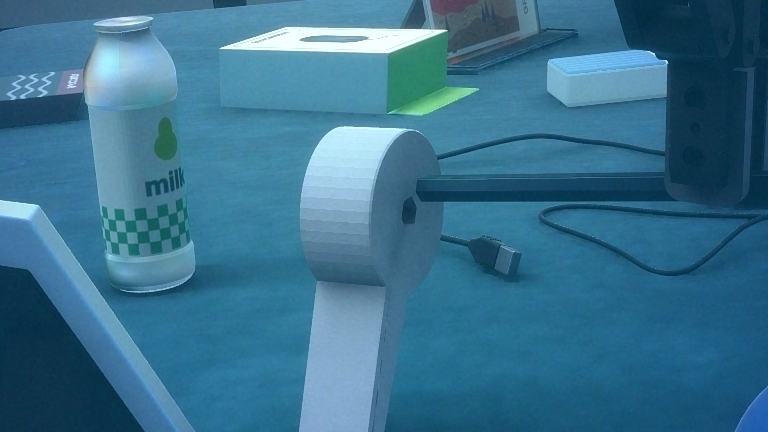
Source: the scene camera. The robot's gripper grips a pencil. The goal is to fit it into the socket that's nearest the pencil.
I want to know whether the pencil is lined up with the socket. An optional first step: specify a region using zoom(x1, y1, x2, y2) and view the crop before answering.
zoom(360, 110, 510, 260)
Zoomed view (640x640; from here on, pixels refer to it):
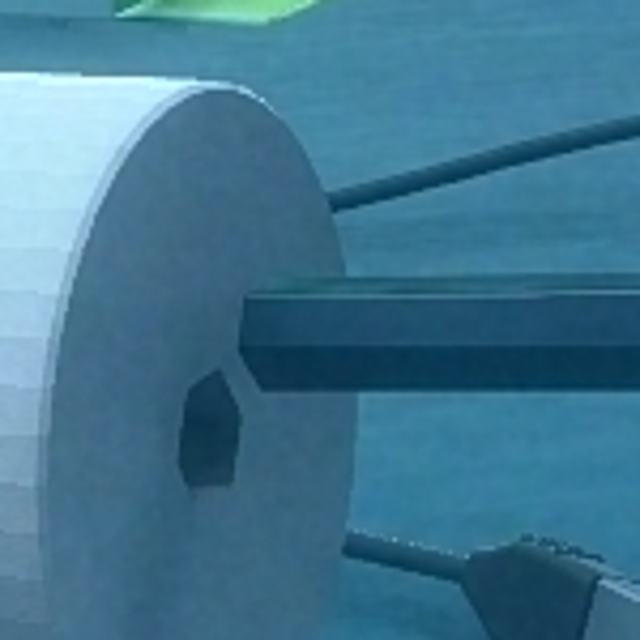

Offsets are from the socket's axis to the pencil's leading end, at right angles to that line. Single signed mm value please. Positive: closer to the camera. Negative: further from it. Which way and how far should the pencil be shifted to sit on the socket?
-2.5

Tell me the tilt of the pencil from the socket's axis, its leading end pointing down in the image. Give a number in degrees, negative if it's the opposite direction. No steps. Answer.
3

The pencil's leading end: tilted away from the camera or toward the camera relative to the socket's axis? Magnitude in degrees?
away, 7 degrees
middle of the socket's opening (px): [209, 439]
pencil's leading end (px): [266, 334]
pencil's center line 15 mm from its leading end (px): [443, 333]
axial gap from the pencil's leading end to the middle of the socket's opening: 5.2 mm
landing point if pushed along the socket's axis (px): [201, 331]
